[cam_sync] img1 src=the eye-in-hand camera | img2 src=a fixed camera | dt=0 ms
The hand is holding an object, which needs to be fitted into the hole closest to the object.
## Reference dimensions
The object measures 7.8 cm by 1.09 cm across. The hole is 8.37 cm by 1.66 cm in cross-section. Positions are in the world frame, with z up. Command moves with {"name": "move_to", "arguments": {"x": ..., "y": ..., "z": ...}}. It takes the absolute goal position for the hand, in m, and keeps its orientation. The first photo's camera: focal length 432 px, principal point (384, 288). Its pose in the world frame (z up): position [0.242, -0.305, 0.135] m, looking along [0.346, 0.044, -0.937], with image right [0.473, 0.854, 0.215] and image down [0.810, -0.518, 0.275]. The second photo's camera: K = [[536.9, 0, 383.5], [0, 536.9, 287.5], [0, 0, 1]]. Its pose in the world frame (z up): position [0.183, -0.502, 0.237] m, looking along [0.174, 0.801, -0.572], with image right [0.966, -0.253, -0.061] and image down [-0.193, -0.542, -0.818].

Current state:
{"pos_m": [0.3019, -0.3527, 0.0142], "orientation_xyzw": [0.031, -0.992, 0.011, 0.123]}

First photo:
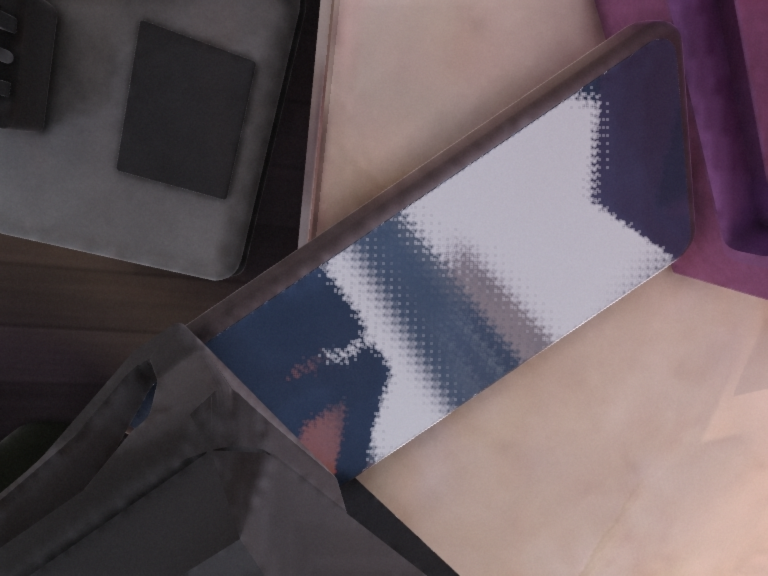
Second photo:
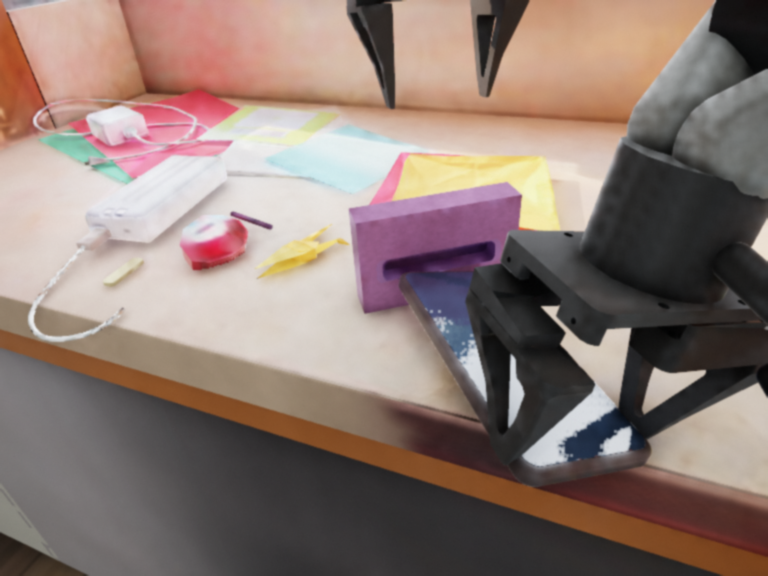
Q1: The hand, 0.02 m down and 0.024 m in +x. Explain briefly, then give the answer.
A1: Now at [0.3019, -0.3527, 0.0142]
Move by [0.0240, 0.0000, -0.0200]
x: 0.3019 + 0.0240 = 0.3259
y: -0.3527 + 0.0000 = -0.3527
z: 0.0142 - 0.0200 = -0.0058
Final answer: {"name": "move_to", "arguments": {"x": 0.3259, "y": -0.3527, "z": -0.0058}}
